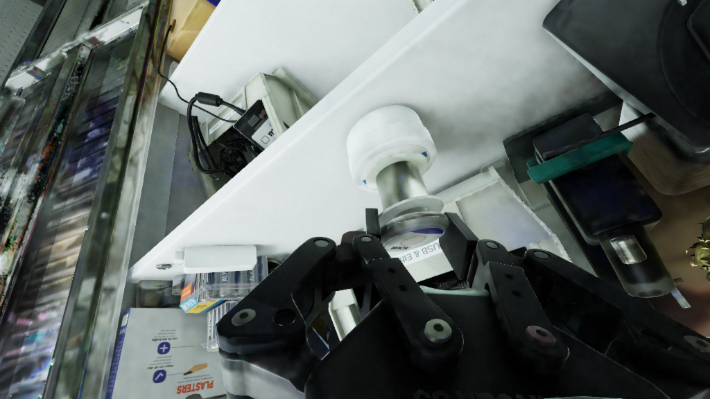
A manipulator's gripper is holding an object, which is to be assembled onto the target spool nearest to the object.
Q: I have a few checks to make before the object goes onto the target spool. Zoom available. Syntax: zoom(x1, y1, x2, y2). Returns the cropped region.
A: zoom(320, 130, 490, 300)
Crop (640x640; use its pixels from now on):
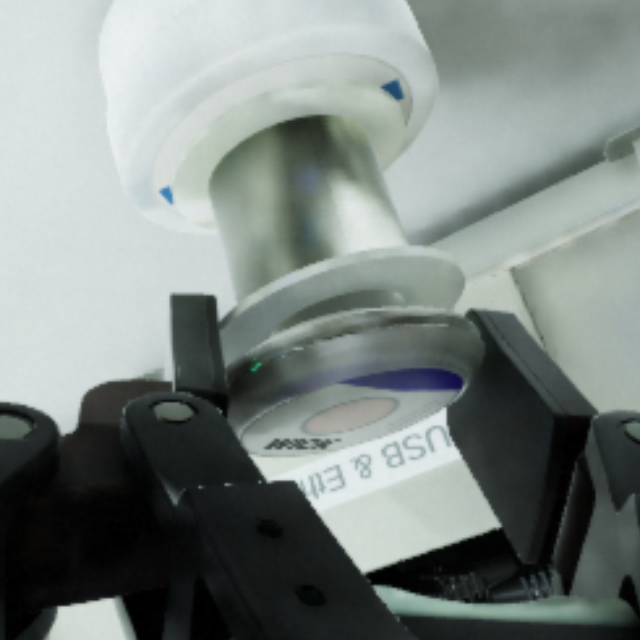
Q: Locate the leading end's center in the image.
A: (328, 347)
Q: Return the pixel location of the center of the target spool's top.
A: (337, 325)
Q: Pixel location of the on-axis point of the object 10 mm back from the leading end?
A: (347, 408)
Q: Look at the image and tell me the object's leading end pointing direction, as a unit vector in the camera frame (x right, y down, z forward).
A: [-0.20, -0.87, 0.46]
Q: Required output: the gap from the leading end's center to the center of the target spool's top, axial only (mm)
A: 5.3
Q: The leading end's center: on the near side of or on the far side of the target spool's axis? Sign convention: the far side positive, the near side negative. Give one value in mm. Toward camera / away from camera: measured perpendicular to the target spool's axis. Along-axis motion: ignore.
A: -6.0
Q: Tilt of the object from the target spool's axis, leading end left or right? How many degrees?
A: 0.4 deg right
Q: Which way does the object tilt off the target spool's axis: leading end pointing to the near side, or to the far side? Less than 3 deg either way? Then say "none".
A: none
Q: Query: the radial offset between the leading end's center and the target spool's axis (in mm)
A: 6.4
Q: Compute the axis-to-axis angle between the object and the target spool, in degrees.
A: 0.4
